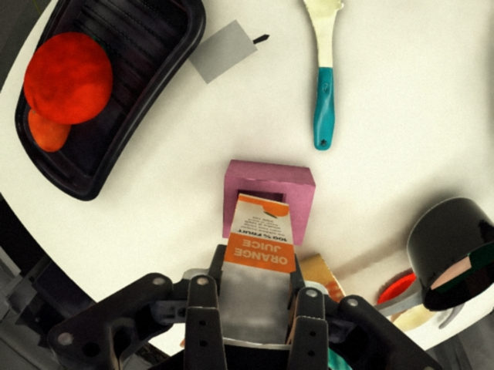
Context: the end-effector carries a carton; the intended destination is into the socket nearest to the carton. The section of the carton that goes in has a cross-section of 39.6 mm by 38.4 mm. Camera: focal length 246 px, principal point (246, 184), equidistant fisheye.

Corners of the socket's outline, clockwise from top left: (235, 188), (286, 193), (279, 235), (232, 230)
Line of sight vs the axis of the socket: 33°
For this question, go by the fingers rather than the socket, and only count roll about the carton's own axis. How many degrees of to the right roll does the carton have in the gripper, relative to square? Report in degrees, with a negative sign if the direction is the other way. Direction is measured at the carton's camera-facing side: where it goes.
6
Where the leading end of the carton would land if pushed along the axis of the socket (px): (258, 213)
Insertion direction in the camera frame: [0.08, -0.44, 0.89]
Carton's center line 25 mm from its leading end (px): (256, 239)
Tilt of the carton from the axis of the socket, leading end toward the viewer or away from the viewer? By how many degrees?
0°
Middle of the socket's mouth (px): (258, 213)
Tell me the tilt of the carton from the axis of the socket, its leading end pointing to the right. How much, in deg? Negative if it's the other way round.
0
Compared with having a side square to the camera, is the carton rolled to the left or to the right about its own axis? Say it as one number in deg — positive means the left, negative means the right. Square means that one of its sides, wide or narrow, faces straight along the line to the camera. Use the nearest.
-10
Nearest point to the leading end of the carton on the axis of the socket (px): (257, 219)
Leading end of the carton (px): (257, 219)
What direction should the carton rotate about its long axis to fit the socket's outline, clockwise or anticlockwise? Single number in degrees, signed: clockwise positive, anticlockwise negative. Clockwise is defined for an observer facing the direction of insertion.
-8
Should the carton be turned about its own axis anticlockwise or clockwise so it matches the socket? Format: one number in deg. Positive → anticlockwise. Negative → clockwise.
8
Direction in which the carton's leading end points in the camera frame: [0.09, -0.45, 0.89]
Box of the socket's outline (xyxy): [232, 188, 286, 235]
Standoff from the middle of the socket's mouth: 9.2 mm
